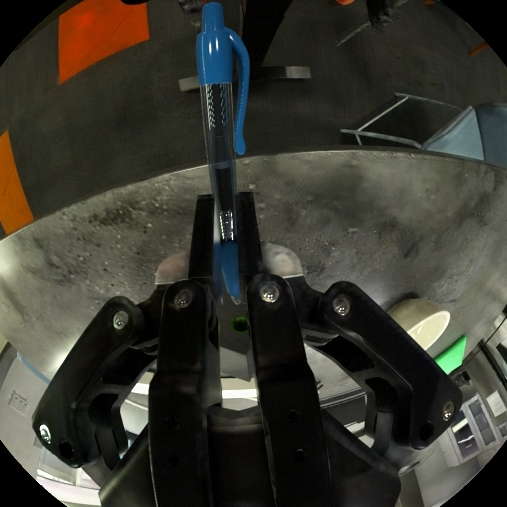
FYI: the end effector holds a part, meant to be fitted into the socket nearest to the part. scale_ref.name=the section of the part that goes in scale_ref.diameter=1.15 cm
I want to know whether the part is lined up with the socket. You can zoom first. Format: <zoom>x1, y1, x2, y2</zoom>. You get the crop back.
<zoom>170, 220, 300, 350</zoom>
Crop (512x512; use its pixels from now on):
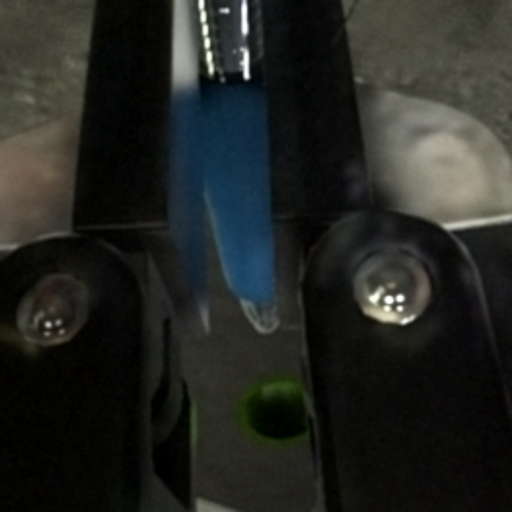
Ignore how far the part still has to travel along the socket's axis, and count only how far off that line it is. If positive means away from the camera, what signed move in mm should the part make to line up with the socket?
+3 mm
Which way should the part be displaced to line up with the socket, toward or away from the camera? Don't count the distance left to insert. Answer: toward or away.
away
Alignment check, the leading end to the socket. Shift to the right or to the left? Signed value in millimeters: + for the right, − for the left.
1
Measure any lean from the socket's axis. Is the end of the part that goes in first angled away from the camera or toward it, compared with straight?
away
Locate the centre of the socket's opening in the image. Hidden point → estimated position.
(282, 410)
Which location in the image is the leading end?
(267, 326)
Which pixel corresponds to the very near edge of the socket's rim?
(285, 439)
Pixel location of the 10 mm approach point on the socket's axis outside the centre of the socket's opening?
(277, 373)
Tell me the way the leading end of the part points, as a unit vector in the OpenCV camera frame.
[0.01, 0.72, 0.69]
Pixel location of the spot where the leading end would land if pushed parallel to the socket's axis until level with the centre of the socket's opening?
(279, 421)
